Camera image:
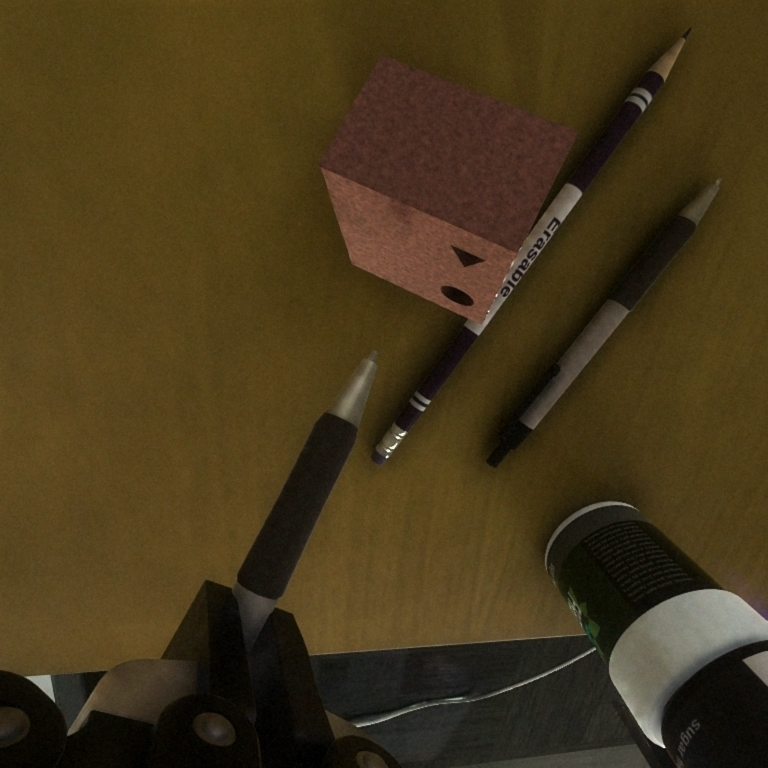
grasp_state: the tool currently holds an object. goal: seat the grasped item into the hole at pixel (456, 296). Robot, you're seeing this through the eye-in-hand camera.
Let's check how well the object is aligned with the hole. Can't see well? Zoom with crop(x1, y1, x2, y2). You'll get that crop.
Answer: crop(230, 180, 590, 540)
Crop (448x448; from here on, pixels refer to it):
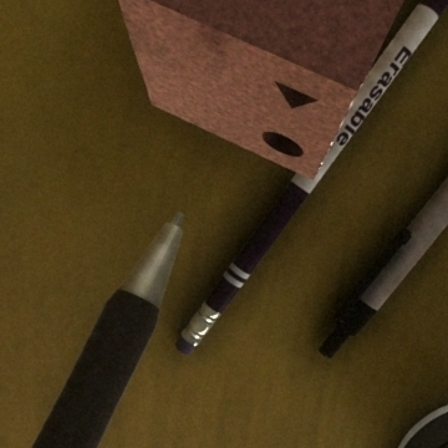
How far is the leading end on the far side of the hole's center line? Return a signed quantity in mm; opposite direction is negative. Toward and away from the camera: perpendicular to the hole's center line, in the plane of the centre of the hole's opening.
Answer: -5.3
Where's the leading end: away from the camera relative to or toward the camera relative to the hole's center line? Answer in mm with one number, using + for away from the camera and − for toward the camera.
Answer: -5.3
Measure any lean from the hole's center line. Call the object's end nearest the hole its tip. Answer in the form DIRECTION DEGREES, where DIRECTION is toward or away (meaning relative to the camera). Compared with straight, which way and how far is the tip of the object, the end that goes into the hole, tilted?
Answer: away 9
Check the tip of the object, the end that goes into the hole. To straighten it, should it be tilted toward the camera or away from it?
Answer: Toward the camera
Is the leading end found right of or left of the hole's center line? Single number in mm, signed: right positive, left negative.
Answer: -11.4
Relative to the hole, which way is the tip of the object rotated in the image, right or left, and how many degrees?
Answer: Left, 2 degrees
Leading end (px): (181, 213)
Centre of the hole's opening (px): (282, 144)
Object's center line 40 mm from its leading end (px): (84, 411)
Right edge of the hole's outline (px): (302, 155)
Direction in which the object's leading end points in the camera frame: [0.41, -0.87, 0.27]
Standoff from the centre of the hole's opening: 23.4 mm
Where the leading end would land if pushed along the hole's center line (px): (236, 109)
